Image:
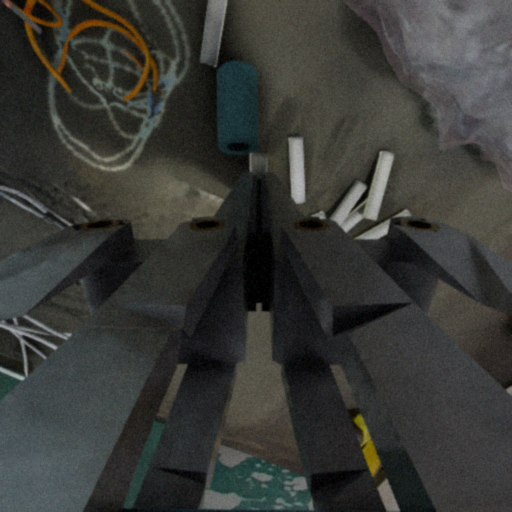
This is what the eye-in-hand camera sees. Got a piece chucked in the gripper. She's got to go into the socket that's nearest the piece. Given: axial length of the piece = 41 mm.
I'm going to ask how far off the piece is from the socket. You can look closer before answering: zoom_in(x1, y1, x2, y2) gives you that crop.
zoom_in(180, 90, 290, 200)
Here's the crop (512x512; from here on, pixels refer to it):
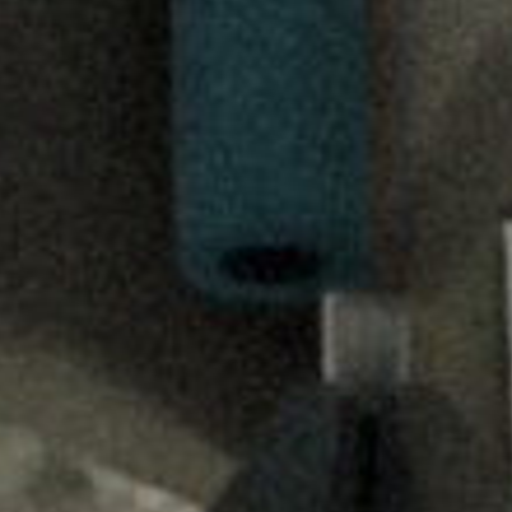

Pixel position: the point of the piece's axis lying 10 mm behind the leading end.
[365, 400]

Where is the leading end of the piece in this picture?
[365, 291]

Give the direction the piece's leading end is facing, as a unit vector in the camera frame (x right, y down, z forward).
[-0.01, -0.96, -0.28]

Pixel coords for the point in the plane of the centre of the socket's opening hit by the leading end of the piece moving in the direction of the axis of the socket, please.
[364, 255]

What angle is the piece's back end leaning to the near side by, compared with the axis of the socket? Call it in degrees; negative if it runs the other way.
-19.6

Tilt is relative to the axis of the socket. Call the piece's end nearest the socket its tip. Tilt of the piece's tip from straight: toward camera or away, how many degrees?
Toward, 19.6°

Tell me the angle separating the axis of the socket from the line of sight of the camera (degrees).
66.1 deg

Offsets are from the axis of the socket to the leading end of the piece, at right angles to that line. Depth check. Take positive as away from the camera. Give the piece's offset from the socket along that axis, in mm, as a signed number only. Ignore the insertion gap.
-2.1

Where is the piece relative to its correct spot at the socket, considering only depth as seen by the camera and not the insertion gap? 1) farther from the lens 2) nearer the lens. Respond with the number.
2

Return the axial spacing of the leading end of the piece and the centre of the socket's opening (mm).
3.5 mm

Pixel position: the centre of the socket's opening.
[272, 266]
